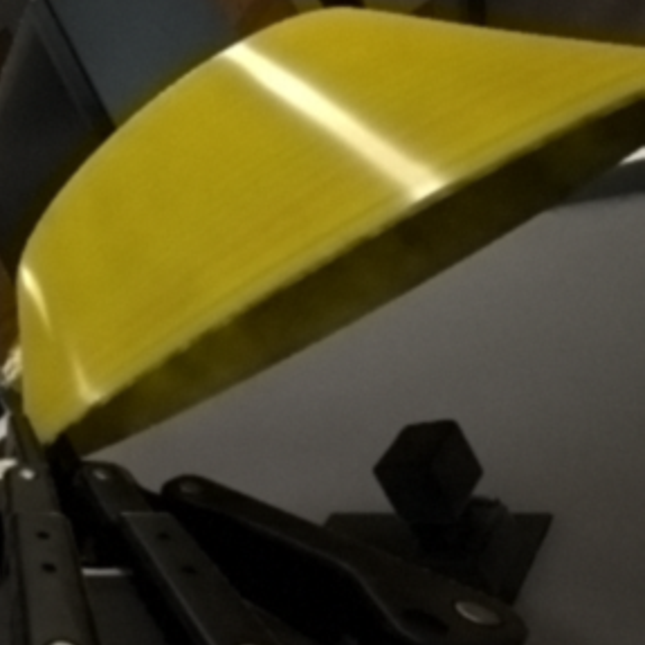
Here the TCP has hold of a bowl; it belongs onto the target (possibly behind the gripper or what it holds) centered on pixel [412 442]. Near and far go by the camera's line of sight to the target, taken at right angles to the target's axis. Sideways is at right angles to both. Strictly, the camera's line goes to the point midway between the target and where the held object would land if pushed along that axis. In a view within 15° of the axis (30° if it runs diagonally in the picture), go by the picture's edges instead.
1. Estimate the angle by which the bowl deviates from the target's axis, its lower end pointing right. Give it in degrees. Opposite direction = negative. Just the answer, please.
6
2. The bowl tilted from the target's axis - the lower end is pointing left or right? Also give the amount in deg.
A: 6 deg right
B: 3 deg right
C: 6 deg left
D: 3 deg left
A
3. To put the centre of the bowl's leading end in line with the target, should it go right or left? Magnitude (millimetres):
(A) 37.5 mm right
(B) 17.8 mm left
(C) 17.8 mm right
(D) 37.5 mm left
C
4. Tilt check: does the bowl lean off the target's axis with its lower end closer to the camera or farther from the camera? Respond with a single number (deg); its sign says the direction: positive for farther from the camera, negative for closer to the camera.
-20
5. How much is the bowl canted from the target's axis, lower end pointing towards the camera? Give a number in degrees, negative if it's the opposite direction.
20
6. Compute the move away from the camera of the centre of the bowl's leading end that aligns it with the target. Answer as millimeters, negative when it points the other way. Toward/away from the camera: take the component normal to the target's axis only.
17.6
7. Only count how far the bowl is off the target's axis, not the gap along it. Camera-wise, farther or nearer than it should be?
Nearer
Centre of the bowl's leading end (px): (278, 343)
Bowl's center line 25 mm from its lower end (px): (233, 281)
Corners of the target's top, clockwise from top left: (402, 422), (455, 415), (423, 465), (369, 468)
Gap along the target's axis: 54.7 mm
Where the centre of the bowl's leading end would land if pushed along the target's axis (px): (359, 485)
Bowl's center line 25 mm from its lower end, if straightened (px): (240, 276)
